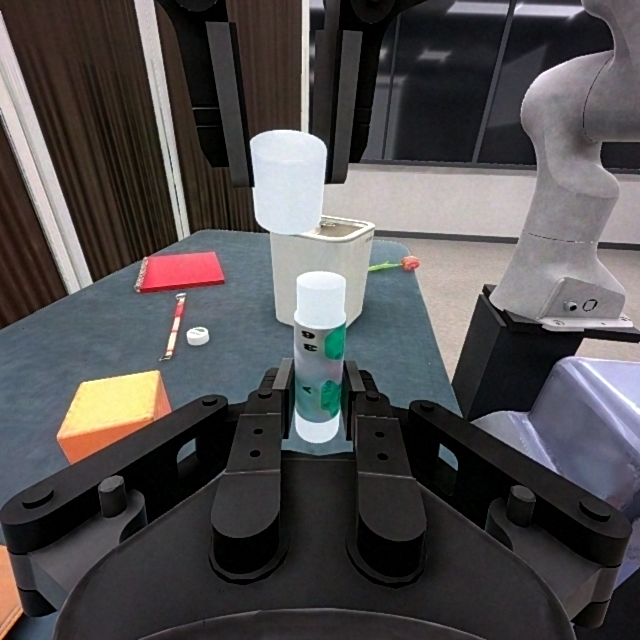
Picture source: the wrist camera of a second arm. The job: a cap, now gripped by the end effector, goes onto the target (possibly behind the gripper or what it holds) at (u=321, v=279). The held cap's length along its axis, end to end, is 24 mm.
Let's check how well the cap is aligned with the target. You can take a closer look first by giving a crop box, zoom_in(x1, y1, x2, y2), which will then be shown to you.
zoom_in(130, 110, 380, 360)
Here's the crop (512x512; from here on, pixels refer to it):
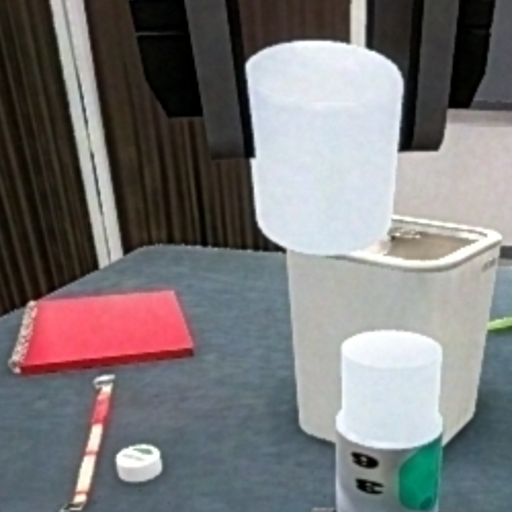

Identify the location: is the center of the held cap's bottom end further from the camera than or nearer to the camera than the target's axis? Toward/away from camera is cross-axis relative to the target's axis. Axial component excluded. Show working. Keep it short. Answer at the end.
Leading end at [324, 216], target at [391, 347]
Gap along the axis ≈ 25.7 mm
Pushed straight on, it lands at [327, 352]
Its miss has a component of 5.8 px nearer to the camera
Scale that way ≈ 1.93 px/mm
Offset = 5.8 / 1.93 = 3.0 mm
So: nearer

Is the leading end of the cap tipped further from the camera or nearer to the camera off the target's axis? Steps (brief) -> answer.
If it were straight, the cap would be seen about 79° from end-on
It's seen about 58° from end-on
Its tail end leans 79 - 58 = 21° nearer to the camera, so its leading end points further from the camera
So: further
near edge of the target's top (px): [394, 368]
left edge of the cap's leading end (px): [257, 212]
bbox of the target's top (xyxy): [341, 329, 442, 367]
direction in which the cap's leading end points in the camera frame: [-0.07, 0.63, 0.77]
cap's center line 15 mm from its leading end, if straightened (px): [322, 121]
